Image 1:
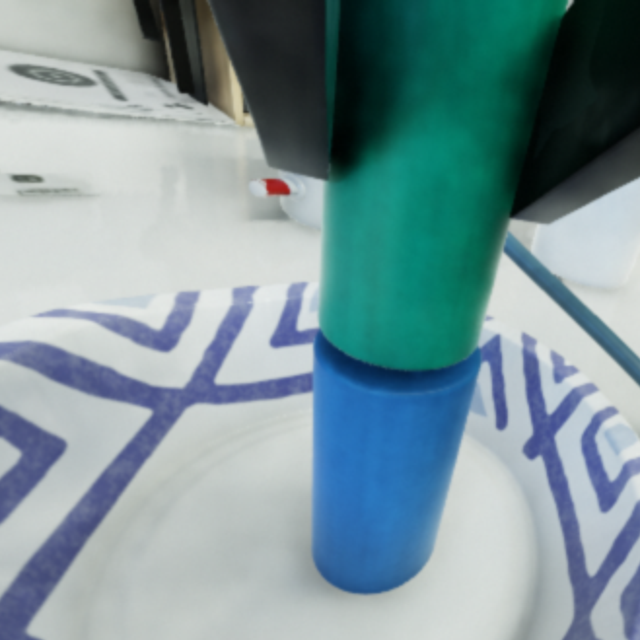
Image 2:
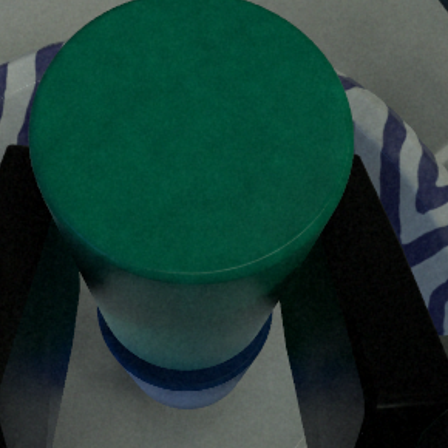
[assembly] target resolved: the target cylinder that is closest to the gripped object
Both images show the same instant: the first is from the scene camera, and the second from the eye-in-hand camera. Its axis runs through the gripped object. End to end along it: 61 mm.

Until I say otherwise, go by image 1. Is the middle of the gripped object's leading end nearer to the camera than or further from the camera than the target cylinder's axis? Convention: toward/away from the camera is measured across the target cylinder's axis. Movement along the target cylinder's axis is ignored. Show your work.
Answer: Image 1: bottom at [403, 326], target cylinder at [404, 341]
Image 2: bottom at [184, 286], target cylinder at [184, 304]
Let g be the gap along the axis, d the offset away from image 1's camera, and s the offset to the right in image 1
s ≈ -0.4 mm
In image 1 it looks 2.7 mm out along the axis: 0.83 g + 0.55 d = 2.7
In image 2 it looks 2.9 mm out along the axis: 0.21 g + 0.96 d - 0.19 s = 2.9
Solving: g = 1.5 mm, d = 2.6 mm
So: further
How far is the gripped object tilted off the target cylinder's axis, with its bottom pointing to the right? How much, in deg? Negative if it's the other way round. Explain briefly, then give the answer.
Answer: Bottom at [403, 326]
30 mm back along its center line: [429, 160]
If it were straight, that would be at [426, 160]
The difference has a component of 3.0 px to the right
At about 7.0 px/mm, that's 3.0 / 7.0 = 0.4 mm
Its top leans asin(0.4 / 30) = 1° that way, so its bottom points to the left
So: -1
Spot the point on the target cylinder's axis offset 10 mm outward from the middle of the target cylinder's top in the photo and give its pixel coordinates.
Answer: [410, 293]
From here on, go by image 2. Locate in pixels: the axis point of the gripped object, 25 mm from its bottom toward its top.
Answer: [186, 242]
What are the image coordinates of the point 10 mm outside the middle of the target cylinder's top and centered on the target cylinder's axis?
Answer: [184, 290]
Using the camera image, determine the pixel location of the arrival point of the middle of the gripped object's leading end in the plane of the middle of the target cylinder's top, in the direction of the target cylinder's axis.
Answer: [184, 288]
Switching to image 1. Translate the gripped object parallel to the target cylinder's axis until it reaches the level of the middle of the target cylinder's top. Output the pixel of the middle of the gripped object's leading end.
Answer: [402, 333]
